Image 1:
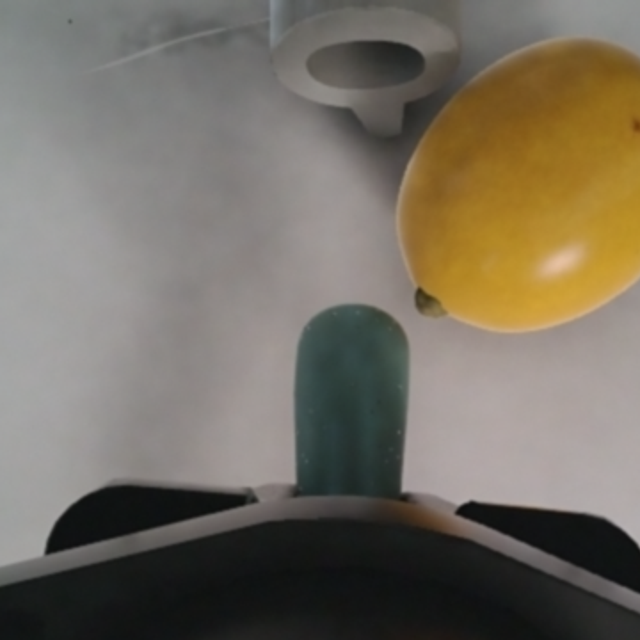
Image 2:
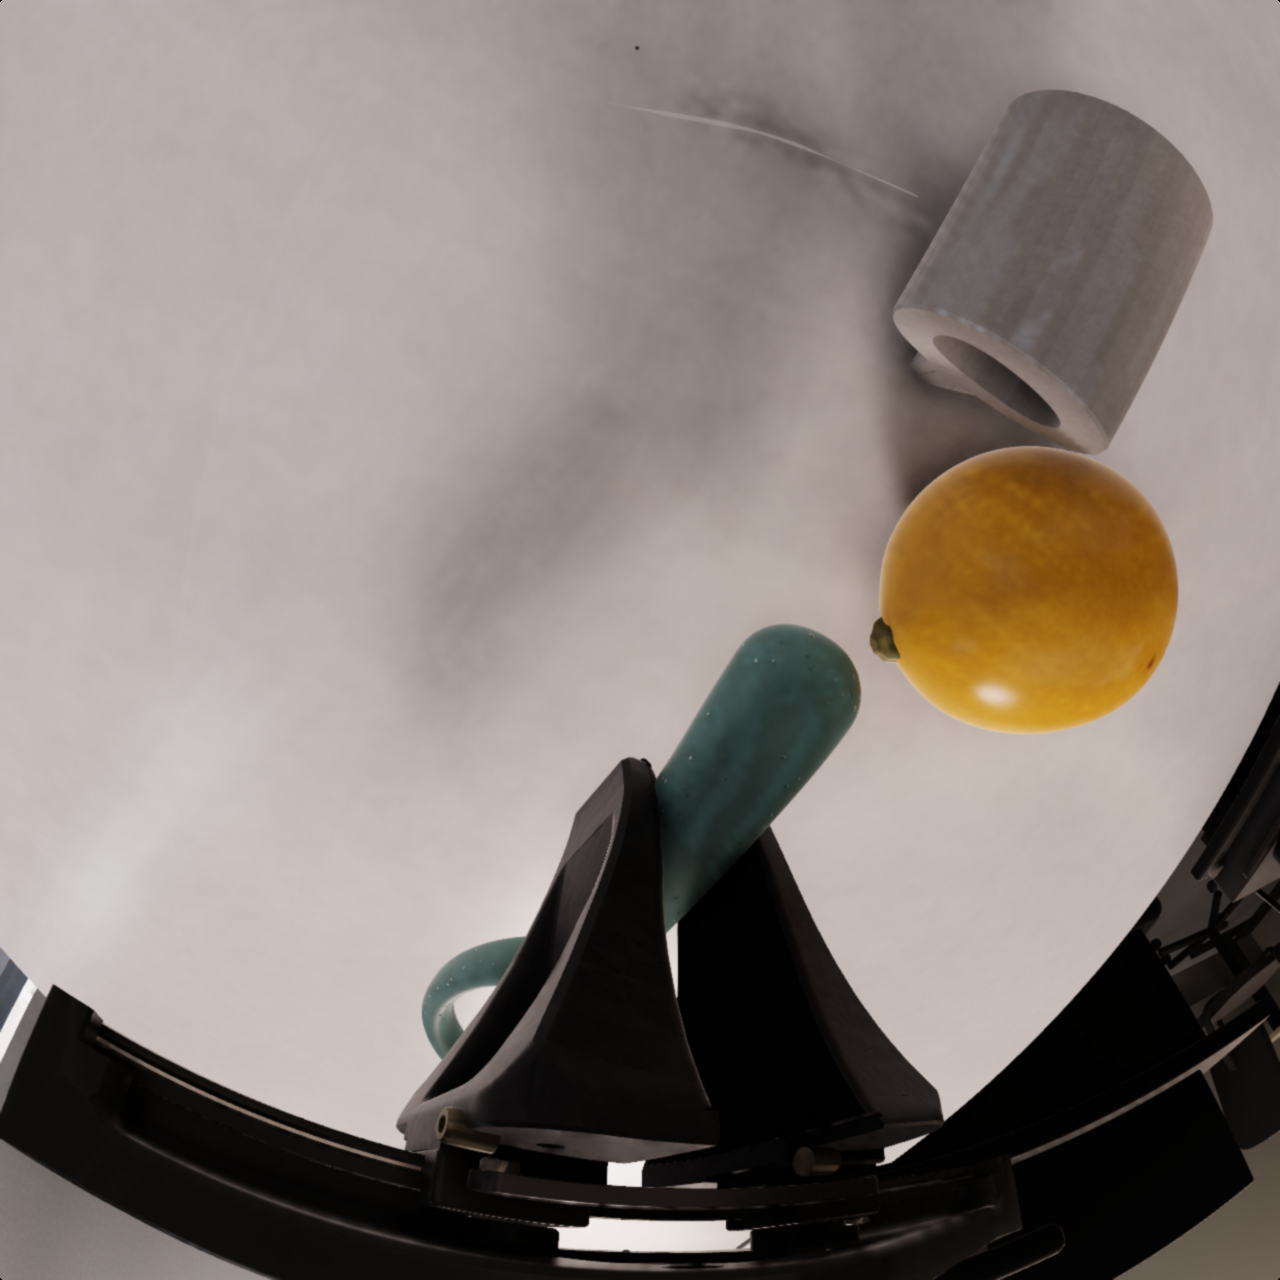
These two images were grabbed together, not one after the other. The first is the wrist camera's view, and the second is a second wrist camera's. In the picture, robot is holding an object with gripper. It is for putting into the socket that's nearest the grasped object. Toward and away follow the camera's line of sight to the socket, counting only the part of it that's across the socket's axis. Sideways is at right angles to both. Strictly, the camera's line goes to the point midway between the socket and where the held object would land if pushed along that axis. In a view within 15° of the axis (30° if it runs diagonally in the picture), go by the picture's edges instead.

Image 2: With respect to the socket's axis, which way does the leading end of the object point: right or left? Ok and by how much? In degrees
Right, 1 deg
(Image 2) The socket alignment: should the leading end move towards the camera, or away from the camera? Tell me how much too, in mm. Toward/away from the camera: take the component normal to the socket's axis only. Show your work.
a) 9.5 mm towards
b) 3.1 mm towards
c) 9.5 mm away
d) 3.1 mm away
Image 2: leading end at (830, 640), socket at (998, 382)
Image 1: leading end at (356, 305), socket at (365, 66)
Let g be the gap along the axis, d the offset away from image 2's camera, and s the offset to the right in image 2
s ≈ -0.5 mm
In image 2 it looks 49.2 mm out along the axis: 0.97 g + 0.24 d = 49.2
In image 1 it looks -2.0 mm across the axis (right is positive): 0.51 d + 0.86 s = -2.0
Solving: g = 51.5 mm, d = -3.1 mm
So: d
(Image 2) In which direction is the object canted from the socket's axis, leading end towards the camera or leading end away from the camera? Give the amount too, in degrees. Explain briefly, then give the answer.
Leading end at (830, 640)
30 mm back along its center line: (729, 772)
If it were straight, that would be at (736, 769)
The difference has a component of 6.7 px towards the camera
At about 2.65 px/mm, that's 6.7 / 2.65 = 2.5 mm
Its tail end leans asin(2.5 / 30) = 5° that way, so its leading end points away from the camera
So: Away, 5 deg
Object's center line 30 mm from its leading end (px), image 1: (347, 445)
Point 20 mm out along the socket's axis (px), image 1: (365, 160)
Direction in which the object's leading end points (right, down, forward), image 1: [0.06, -1.00, 0.03]
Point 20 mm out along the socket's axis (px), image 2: (938, 482)
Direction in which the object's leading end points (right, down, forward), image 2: [0.51, -0.79, -0.33]
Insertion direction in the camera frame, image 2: [0.46, -0.79, -0.40]
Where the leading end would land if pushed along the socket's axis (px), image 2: (998, 376)
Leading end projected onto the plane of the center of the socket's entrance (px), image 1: (356, 60)
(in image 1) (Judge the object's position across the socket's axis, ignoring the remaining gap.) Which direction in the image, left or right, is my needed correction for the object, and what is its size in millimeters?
Right, 2.0 mm
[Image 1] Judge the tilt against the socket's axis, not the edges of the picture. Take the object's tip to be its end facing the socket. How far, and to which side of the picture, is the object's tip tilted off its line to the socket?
4° to the right
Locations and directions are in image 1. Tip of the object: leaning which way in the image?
Right
